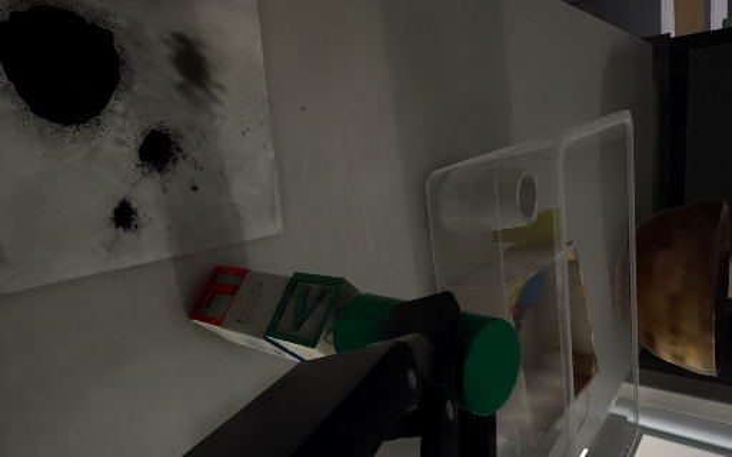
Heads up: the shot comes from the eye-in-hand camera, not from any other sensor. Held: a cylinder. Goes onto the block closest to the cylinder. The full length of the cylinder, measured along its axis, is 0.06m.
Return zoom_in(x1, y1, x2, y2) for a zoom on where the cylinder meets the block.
zoom_in(270, 97, 630, 457)
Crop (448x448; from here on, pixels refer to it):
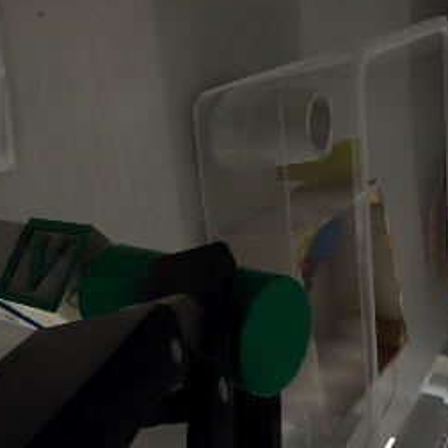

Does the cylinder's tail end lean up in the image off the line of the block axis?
No

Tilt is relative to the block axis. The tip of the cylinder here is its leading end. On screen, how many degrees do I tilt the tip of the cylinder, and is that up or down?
3°, down

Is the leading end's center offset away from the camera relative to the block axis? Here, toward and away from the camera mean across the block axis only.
No

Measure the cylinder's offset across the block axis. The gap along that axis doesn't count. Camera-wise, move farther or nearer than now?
Farther

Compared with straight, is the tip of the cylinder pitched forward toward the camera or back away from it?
The tip is pitched back away from the camera.

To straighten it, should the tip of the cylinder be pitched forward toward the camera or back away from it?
The tip should be pitched forward toward the camera.
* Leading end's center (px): (114, 289)
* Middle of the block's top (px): (101, 287)
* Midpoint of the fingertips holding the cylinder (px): (215, 300)
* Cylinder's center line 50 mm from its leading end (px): (242, 329)
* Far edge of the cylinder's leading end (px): (146, 296)
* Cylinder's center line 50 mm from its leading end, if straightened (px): (262, 321)
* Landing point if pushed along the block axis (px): (95, 285)
